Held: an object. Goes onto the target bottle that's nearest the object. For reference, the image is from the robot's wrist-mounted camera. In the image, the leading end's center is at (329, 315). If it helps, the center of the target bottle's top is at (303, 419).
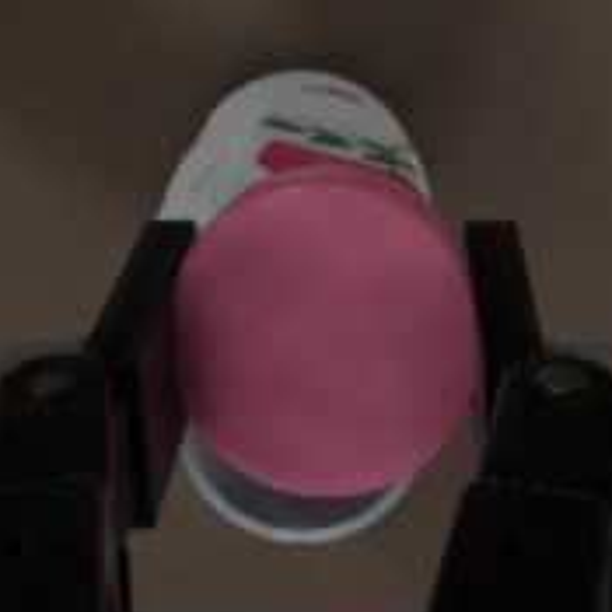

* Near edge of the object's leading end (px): (323, 163)
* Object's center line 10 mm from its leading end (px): (324, 335)
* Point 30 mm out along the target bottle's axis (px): (304, 518)
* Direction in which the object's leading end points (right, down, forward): [0.06, -0.01, 1.00]
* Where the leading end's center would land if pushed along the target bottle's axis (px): (328, 310)

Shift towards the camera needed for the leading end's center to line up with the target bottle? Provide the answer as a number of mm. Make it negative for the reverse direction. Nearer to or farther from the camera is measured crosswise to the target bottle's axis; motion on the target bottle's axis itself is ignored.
-15

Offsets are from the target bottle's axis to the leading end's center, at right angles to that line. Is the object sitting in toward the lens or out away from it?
in

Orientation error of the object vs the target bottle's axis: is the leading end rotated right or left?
Right

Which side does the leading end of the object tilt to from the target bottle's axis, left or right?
Right
